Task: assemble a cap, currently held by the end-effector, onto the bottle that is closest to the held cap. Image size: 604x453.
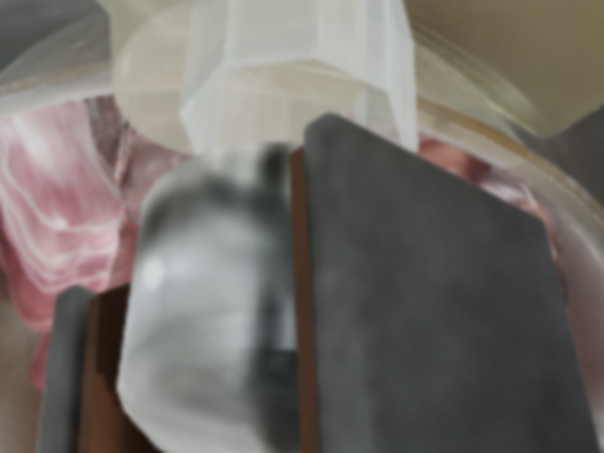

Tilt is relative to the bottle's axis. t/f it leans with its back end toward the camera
false
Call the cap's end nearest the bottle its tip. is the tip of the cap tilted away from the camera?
no
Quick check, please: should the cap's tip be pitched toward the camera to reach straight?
No
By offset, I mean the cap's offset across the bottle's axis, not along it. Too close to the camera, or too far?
Too far.
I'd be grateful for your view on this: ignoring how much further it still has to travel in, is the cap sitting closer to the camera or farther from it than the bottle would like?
farther
